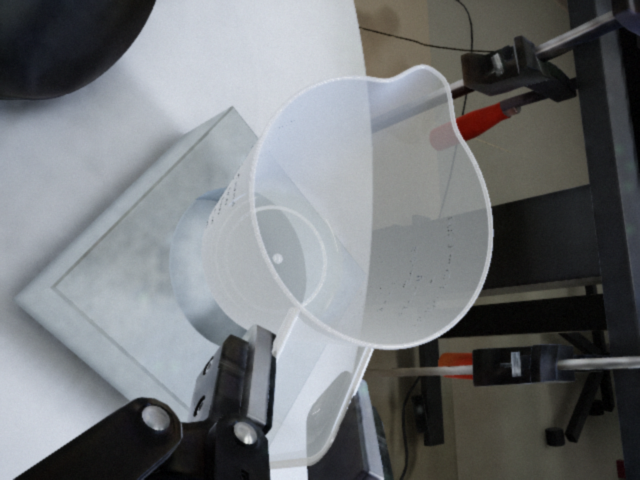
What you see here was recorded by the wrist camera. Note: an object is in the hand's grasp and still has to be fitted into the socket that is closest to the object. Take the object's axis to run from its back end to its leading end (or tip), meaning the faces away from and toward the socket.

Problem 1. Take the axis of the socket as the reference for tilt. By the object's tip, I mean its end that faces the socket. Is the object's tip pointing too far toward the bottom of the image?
Yes

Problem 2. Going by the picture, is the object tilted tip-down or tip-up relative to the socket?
tip-down

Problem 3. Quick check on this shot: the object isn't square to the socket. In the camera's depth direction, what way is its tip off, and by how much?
Away from the camera, 16°

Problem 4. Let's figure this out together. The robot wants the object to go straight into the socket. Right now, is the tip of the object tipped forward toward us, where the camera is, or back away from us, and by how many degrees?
Back away from us, 16 degrees.

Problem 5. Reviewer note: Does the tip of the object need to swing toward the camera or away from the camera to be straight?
The tip needs to swing 16° toward the camera.
